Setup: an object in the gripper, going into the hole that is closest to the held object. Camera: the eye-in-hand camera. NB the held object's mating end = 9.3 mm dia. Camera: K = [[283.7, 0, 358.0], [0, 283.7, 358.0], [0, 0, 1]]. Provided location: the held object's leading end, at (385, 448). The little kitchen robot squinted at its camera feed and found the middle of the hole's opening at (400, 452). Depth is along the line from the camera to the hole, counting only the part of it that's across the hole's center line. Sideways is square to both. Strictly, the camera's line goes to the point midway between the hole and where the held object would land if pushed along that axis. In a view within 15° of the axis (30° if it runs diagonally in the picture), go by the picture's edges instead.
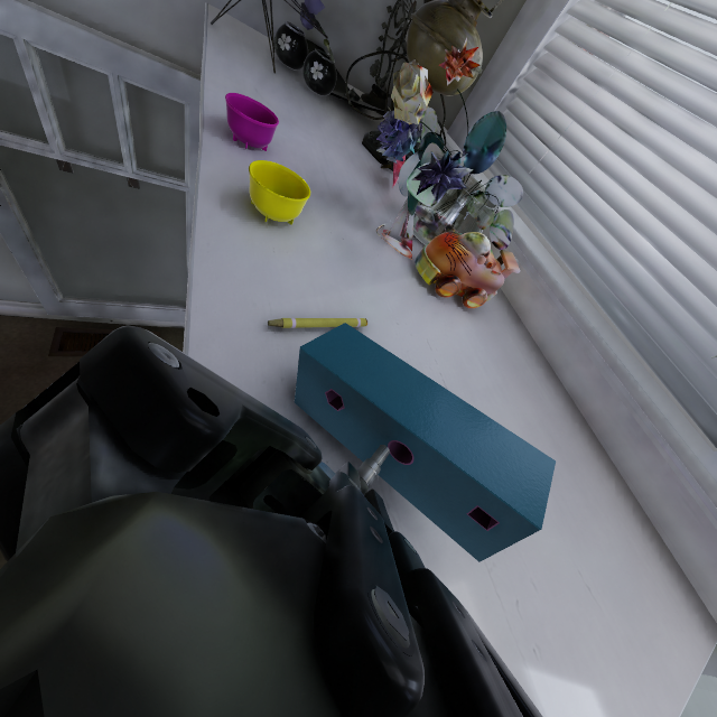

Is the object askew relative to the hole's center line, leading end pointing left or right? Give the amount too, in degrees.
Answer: 3° left
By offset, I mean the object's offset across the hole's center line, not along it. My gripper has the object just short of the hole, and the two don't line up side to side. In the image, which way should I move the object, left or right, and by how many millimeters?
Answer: Right, 7 mm
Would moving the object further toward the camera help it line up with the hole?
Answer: No
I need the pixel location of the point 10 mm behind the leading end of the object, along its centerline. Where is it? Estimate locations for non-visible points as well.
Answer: (374, 463)
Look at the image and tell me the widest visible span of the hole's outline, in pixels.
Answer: 28
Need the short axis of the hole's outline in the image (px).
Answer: 16
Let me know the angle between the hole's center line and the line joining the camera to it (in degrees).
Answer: 54
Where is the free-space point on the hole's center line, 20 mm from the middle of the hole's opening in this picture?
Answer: (379, 480)
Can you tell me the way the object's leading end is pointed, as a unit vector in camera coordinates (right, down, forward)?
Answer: [0.59, -0.51, 0.63]
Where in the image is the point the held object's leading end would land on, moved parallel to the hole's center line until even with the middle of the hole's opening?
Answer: (391, 441)
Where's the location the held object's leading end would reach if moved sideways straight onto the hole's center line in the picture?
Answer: (394, 460)
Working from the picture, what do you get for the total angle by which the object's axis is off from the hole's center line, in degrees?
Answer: 5
